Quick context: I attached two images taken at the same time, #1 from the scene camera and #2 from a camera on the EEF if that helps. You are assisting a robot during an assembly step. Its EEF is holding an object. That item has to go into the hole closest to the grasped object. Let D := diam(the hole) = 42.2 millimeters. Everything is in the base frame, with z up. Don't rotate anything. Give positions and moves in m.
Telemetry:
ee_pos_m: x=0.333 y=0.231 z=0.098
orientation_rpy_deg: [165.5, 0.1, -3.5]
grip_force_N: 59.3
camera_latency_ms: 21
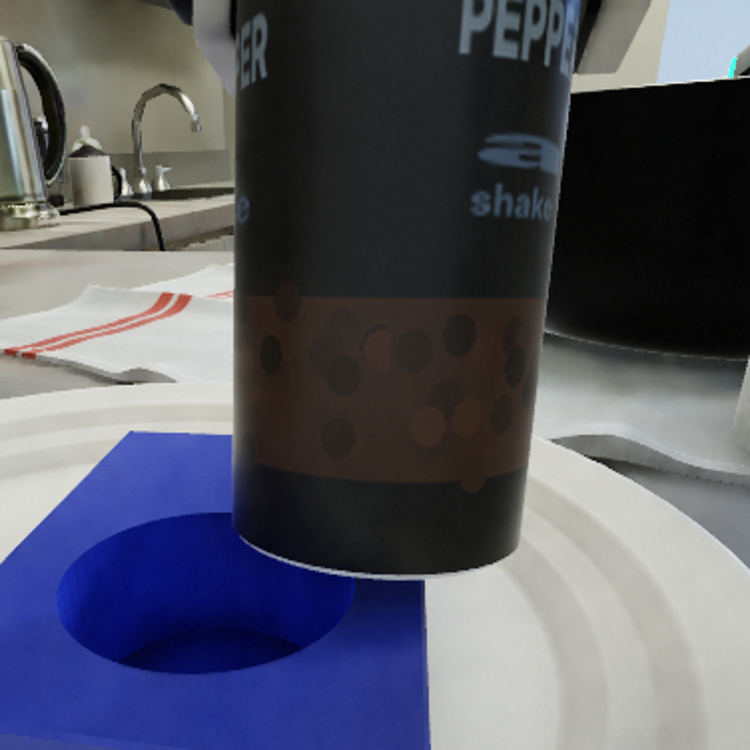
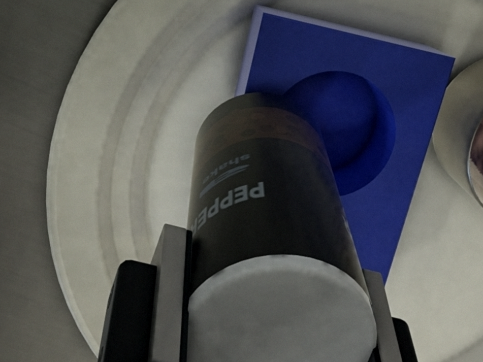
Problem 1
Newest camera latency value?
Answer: 21 ms

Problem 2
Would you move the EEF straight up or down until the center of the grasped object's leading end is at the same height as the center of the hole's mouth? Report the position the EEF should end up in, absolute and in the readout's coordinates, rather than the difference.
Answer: x=0.333 y=0.231 z=0.093
